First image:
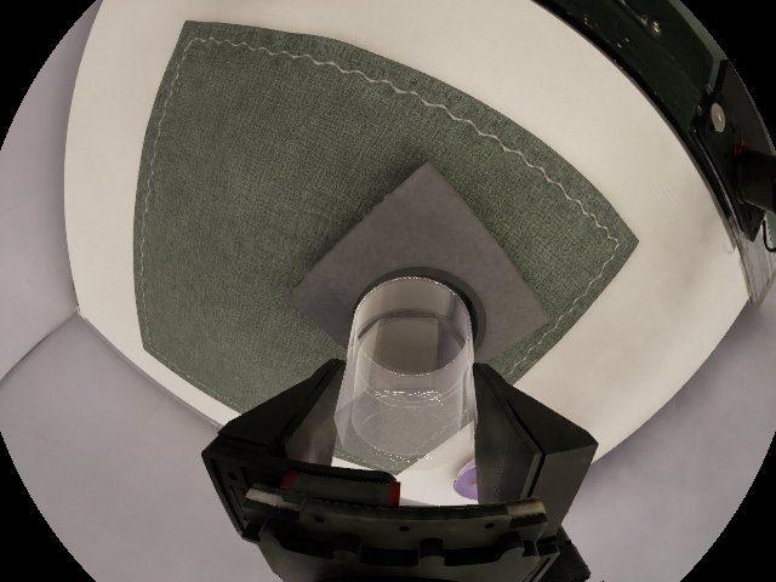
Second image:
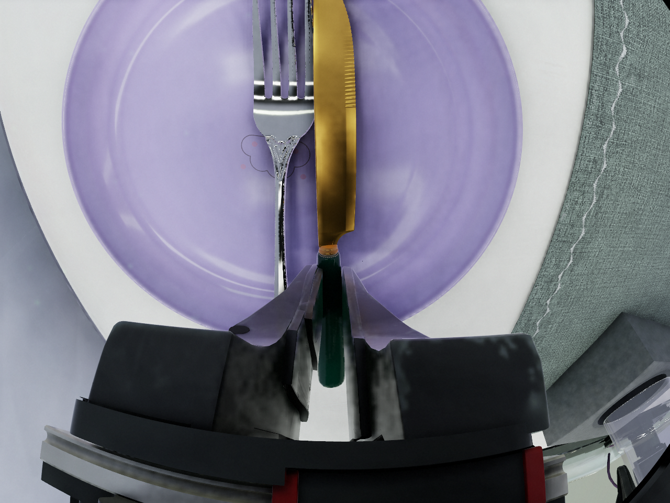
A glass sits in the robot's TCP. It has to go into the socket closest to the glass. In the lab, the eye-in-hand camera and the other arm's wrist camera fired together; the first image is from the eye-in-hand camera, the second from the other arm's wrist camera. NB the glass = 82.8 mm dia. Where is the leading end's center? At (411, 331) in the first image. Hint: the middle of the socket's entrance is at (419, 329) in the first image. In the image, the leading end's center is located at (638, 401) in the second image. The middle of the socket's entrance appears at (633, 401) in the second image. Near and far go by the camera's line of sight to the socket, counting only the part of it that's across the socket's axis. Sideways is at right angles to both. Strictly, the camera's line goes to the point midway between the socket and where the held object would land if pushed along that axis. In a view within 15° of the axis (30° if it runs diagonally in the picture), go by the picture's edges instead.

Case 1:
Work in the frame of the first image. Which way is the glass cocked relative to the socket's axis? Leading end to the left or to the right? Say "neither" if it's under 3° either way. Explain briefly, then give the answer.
Leading end at (411, 331)
50 mm back along its center line: (409, 380)
If it were straight, that would be at (407, 384)
The difference has a component of 1.4 px to the right
At about 1.81 px/mm, that's 1.4 / 1.81 = 0.8 mm
Its rear end leans asin(0.8 / 50) = 1° that way, so its leading end points to the left
Final answer: neither

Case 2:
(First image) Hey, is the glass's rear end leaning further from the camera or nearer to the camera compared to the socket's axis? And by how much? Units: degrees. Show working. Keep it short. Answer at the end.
Leading end at (411, 331)
50 mm back along its center line: (409, 380)
If it were straight, that would be at (407, 384)
The difference has a component of 3.5 px nearer to the camera
At about 1.24 px/mm, that's 3.5 / 1.24 = 2.8 mm
Its rear end leans asin(2.8 / 50) = 3° that way, so its leading end points further from the camera
Final answer: Nearer, 3°

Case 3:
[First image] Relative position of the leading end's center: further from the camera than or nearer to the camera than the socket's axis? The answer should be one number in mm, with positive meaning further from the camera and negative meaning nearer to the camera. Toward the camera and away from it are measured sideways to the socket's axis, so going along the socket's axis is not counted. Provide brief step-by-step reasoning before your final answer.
The first image: leading end at (411, 331), socket at (419, 329)
The second image: leading end at (638, 401), socket at (633, 401)
Let g be the gap along the axis, d the offset away from the first image's camera, and s the offset to the right in the first image
s ≈ -4.9 mm
In the first image it looks 1.7 mm out along the axis: 0.58 g + 0.82 d + 0.02 s = 1.7
In the second image it looks 3.7 mm out along the axis: 0.98 g - 0.2 d - 0.08 s = 3.7
Solving: g = 3.3 mm, d = -0.2 mm
Final answer: -0.2
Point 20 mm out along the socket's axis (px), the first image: (418, 347)
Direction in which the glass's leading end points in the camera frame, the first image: [0.10, -0.41, 0.91]
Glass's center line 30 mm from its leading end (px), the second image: (649, 427)
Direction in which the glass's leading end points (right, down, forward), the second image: [0.01, -0.62, 0.78]
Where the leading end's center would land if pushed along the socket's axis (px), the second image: (636, 399)
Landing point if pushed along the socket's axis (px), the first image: (412, 329)

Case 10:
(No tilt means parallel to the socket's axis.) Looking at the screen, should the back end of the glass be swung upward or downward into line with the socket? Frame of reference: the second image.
upward

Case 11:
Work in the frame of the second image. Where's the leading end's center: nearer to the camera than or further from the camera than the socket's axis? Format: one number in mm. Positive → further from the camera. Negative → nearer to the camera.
1.9

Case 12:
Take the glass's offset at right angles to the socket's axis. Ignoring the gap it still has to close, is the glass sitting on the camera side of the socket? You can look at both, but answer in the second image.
No
